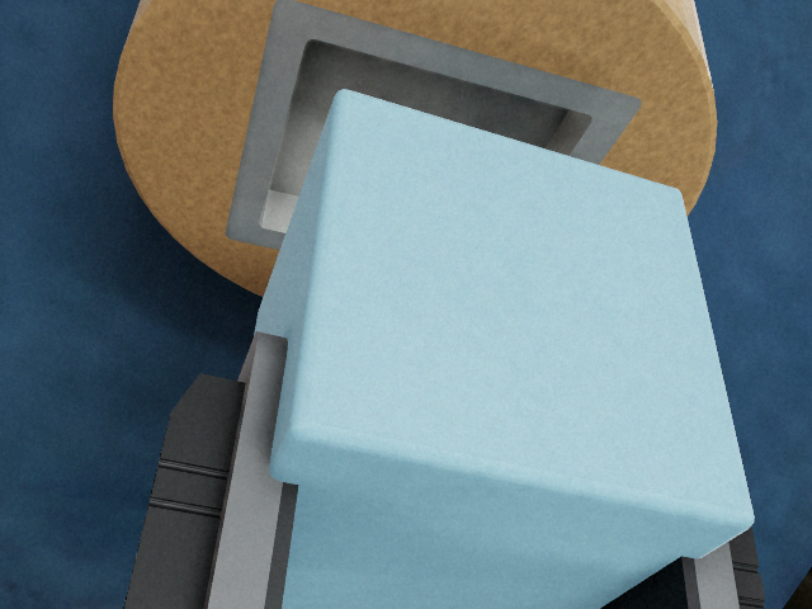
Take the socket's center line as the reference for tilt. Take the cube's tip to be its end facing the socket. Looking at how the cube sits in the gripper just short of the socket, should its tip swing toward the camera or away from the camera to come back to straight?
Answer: Its tip should swing 4° toward the camera.
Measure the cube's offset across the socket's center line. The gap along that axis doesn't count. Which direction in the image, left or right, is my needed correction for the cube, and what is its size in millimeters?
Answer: Left, 7.3 mm
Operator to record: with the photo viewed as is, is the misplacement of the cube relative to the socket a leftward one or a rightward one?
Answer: Rightward
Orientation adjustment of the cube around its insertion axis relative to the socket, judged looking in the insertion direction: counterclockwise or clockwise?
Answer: counterclockwise
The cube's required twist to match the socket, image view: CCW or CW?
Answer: CCW
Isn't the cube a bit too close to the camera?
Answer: Yes
